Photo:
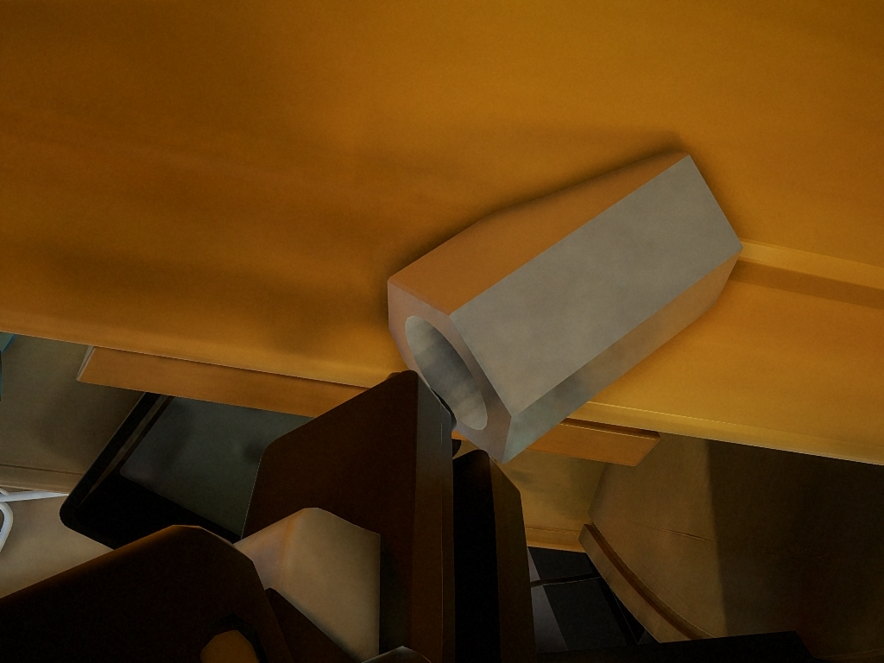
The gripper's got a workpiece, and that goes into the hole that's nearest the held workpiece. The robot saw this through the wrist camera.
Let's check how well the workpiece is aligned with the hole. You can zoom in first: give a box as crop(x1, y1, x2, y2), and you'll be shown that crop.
crop(320, 270, 560, 510)
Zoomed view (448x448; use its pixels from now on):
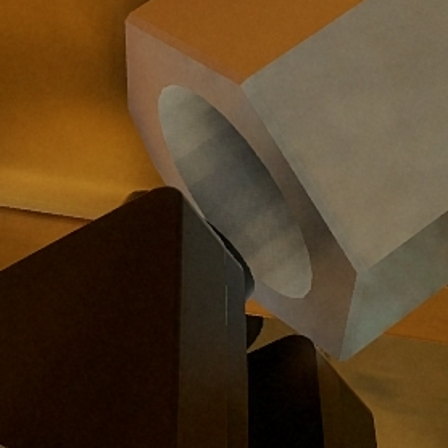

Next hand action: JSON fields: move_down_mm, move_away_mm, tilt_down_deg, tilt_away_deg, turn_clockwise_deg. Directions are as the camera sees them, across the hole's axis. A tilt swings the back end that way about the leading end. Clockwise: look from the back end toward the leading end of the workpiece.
{"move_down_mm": -1.1, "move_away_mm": -1.3, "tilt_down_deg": -17, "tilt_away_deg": 7, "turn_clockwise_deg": 0}
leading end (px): [192, 242]
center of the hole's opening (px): [233, 193]
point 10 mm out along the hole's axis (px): [110, 278]
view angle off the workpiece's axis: 67.9°
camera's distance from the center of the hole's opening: 11.5 cm
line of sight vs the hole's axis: 71.2°
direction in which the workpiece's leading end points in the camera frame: [0.55, -0.71, 0.44]
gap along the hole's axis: 3.8 mm
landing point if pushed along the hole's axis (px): [237, 210]
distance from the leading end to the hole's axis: 1.7 mm
